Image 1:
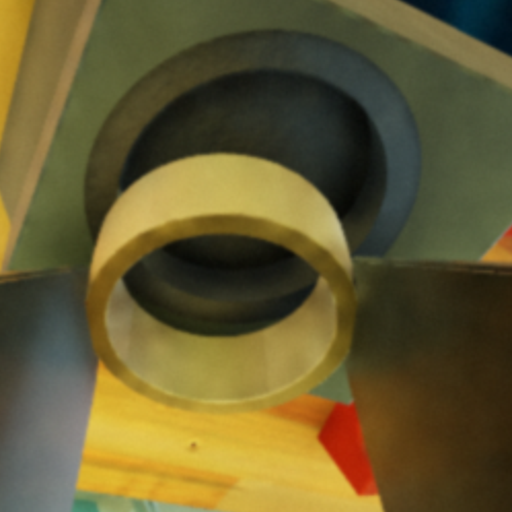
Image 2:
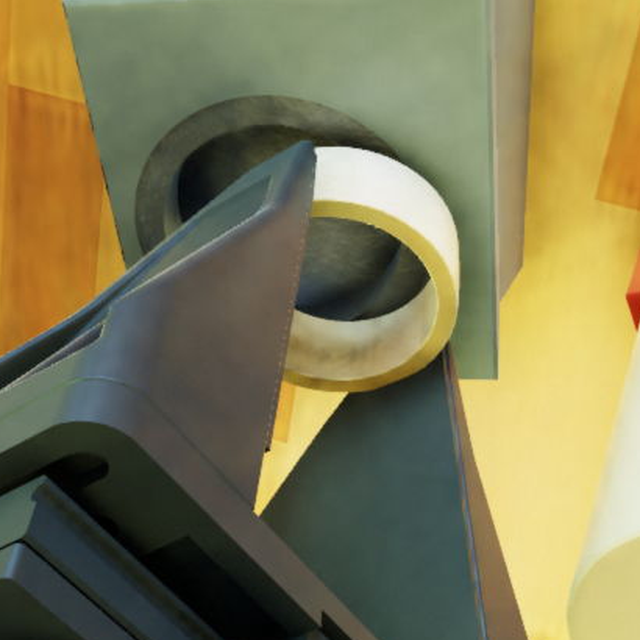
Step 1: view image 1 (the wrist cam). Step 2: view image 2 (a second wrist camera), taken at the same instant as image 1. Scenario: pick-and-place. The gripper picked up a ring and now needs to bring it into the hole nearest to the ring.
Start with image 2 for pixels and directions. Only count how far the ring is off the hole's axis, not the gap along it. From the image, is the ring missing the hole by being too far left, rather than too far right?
No
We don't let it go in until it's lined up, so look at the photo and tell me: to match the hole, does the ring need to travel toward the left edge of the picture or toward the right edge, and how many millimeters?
Toward the left edge, 10.3 mm
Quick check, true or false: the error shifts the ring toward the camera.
True
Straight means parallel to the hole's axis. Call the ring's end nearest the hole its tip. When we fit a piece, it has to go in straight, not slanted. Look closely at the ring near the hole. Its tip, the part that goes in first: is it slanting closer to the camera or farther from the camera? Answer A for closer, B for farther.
A
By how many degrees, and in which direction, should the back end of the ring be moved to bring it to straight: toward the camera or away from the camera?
4°, toward the camera
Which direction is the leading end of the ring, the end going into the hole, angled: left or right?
left
